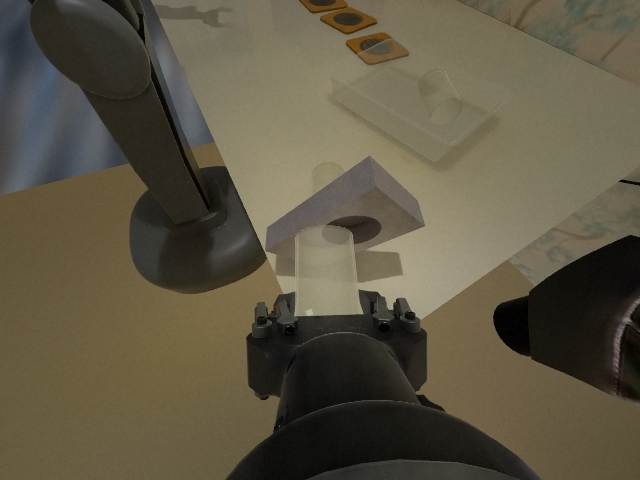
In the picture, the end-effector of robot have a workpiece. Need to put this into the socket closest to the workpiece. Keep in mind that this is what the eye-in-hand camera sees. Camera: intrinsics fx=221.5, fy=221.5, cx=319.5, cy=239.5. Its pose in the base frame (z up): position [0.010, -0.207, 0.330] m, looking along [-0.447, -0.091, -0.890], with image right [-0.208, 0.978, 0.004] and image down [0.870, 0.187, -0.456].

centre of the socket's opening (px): (351, 232)
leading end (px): (324, 237)
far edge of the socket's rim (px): (350, 244)
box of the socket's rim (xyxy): [321, 215, 381, 244]
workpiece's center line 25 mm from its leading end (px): (325, 259)
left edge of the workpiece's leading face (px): (295, 239)
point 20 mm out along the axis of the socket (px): (353, 248)
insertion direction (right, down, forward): [-0.04, -0.89, 0.46]
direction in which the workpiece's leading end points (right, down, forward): [-0.04, -0.92, 0.39]
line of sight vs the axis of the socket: 61.5 degrees
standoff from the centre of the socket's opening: 6.9 mm
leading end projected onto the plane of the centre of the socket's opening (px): (323, 232)
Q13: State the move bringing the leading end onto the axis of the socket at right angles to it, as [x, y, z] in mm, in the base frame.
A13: [-7.7, 30.1, -1.8]
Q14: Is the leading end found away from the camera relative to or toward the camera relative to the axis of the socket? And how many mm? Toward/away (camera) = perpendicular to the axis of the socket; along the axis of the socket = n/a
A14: Hard to tell from this view: somewhere between 7.0 mm toward and 3.0 mm away. A closer look or another angle would help.
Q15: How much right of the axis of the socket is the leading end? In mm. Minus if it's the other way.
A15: -30.6
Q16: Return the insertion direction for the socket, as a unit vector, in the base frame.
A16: [-0.97, -0.25, 0.00]
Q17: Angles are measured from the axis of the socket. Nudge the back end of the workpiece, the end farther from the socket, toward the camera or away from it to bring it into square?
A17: Toward the camera
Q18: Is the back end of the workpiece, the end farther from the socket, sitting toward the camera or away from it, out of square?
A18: Away from it
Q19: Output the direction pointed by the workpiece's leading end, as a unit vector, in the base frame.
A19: [-0.97, -0.25, 0.08]
